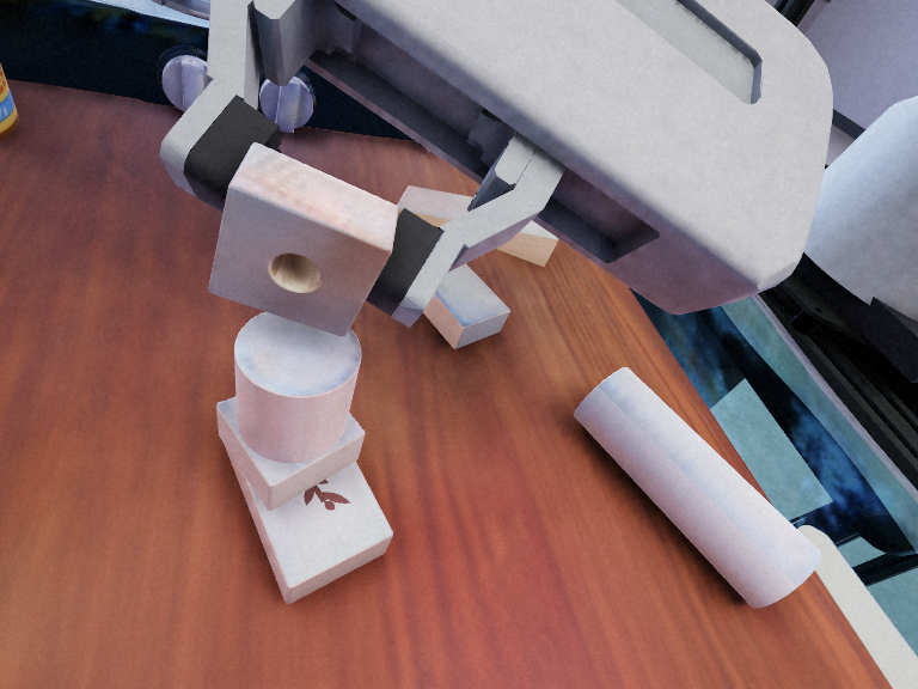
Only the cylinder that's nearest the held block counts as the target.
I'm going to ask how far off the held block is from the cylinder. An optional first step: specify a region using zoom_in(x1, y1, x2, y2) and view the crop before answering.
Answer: zoom_in(160, 80, 520, 440)
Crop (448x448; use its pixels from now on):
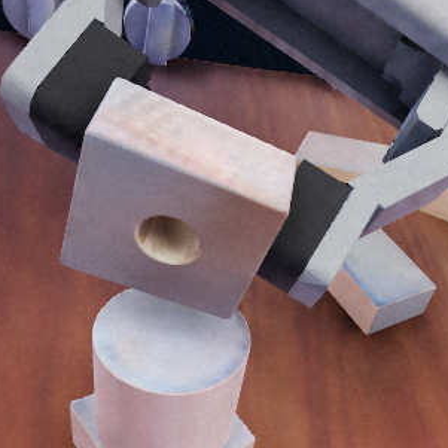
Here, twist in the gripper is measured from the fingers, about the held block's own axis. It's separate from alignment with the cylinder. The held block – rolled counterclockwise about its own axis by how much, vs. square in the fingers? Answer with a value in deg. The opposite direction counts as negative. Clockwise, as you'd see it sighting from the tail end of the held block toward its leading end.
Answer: +16
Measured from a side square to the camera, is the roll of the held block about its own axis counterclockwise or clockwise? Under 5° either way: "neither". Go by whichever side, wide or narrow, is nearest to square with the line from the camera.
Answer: neither
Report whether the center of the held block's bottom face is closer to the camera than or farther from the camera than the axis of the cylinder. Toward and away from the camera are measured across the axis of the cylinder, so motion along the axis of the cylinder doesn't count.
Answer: Farther
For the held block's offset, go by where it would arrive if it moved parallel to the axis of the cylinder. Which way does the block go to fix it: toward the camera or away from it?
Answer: Toward the camera, 4.8 mm.
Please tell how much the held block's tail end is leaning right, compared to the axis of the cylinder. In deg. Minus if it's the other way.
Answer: +11
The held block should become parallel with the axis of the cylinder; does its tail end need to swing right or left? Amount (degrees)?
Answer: 11° left
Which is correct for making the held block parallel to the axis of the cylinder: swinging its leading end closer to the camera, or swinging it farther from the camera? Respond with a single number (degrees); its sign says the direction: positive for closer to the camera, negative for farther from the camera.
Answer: +6
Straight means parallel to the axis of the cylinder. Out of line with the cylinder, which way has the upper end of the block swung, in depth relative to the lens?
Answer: Toward the lens
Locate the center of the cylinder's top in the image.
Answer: (175, 332)
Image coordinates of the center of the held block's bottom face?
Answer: (157, 265)
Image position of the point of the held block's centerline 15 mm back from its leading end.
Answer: (179, 208)
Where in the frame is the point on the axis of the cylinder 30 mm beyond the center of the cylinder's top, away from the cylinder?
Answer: (187, 207)
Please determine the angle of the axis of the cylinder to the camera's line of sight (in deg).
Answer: 41
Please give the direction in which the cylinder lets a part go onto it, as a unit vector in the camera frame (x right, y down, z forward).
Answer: [-0.29, 0.66, 0.69]
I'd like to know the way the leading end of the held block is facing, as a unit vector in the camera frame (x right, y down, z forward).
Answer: [-0.47, 0.56, 0.68]
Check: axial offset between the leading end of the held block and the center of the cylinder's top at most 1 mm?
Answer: No
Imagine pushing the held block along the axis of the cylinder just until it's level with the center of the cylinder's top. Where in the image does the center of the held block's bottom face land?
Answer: (155, 312)
